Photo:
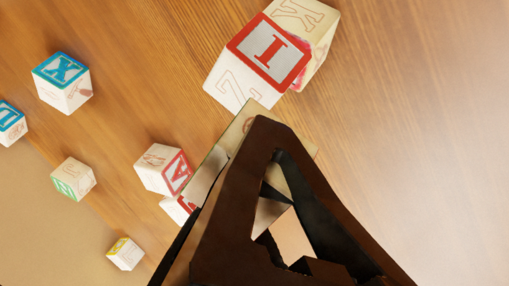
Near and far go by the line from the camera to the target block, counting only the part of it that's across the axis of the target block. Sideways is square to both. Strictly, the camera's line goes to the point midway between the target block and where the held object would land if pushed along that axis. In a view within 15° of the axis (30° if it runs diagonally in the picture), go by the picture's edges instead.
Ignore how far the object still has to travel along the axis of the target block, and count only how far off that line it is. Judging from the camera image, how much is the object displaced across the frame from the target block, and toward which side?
21 mm toward the right
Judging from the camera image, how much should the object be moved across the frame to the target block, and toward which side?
21 mm toward the left
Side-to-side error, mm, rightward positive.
21 mm
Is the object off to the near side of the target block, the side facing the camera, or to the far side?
near
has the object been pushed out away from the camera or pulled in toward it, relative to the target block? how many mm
pulled in toward the camera, 13 mm
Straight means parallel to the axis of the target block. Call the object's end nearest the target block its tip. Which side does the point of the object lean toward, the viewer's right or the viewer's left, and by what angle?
The viewer's left, 3°
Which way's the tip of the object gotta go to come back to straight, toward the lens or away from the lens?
Toward
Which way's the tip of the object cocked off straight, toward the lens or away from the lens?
Away
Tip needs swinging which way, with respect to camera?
Toward the camera.
